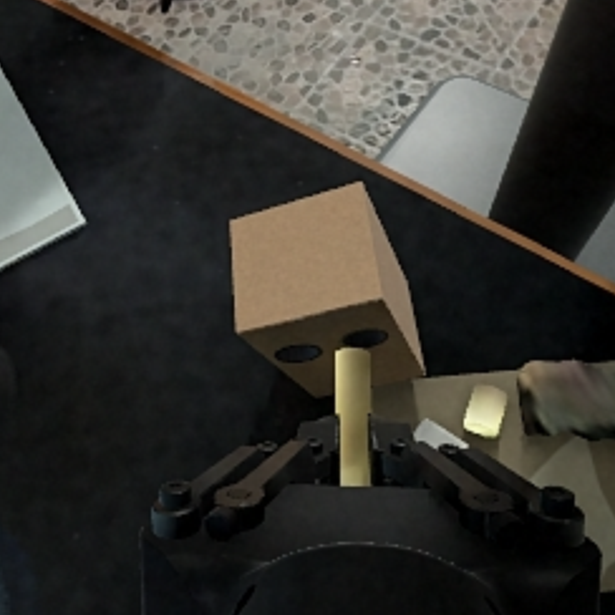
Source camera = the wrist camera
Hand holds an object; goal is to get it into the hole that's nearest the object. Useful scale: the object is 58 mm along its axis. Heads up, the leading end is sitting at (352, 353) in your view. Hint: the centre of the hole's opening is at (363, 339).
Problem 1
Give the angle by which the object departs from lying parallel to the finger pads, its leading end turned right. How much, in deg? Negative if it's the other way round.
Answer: 0
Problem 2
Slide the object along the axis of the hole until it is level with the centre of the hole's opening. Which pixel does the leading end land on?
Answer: (350, 343)
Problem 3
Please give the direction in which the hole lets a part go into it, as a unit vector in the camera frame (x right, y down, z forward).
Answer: [-0.09, -0.89, 0.45]
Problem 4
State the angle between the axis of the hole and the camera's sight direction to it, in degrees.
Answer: 68 degrees
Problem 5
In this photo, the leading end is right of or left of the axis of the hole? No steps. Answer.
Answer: Left
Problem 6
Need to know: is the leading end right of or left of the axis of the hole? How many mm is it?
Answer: Left, 5 mm
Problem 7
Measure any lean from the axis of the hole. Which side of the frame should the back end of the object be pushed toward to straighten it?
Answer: Right
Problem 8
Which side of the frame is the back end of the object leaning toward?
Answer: Left
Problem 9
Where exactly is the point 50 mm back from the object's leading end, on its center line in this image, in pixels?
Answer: (354, 481)
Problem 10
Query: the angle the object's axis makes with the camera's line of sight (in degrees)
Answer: 71 degrees
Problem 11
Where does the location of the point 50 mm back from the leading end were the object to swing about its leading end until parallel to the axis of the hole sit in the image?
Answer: (370, 480)
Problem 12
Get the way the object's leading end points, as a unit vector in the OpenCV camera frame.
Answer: [0.03, -0.91, 0.40]
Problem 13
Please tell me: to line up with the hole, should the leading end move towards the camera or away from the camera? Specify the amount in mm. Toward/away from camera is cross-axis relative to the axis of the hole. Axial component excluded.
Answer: Unclear from this view: somewhere between 11 mm towards and 1 mm away. A closer look or another angle would help.
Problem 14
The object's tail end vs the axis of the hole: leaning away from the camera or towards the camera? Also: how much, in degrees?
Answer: Away, 2 degrees
